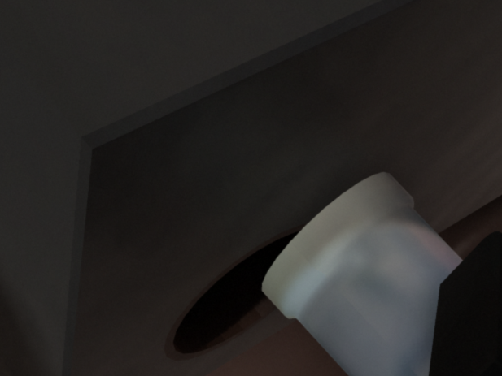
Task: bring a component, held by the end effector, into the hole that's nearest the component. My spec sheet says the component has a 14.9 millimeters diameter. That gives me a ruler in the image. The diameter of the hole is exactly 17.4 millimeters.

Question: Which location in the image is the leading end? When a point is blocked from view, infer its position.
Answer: [326, 234]

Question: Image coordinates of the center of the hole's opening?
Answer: [249, 293]

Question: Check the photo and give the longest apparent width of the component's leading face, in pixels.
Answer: 173

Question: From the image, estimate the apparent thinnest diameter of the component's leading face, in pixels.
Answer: 39

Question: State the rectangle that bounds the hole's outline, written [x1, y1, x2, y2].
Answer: [173, 229, 323, 353]

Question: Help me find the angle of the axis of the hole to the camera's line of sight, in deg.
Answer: 73

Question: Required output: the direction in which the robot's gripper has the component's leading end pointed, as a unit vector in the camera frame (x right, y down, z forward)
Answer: [-0.67, -0.73, 0.16]

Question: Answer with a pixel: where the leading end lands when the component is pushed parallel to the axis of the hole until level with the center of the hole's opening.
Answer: [307, 210]

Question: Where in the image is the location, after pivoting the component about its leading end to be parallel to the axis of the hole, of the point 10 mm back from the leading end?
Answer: [399, 320]

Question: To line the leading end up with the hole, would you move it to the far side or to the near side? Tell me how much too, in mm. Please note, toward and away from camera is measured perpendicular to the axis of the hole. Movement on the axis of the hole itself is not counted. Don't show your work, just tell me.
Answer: 8.1 mm to the far side

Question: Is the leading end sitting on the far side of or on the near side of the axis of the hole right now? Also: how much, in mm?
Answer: 8.1 mm to the near side

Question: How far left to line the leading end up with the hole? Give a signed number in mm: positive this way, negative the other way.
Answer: 8.8

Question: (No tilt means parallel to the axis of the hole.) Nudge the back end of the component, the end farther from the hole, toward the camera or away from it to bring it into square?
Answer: Toward the camera

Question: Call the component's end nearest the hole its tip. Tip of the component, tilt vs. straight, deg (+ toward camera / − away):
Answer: 4°

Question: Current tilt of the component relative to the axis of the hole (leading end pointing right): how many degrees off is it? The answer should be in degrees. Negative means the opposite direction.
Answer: -3
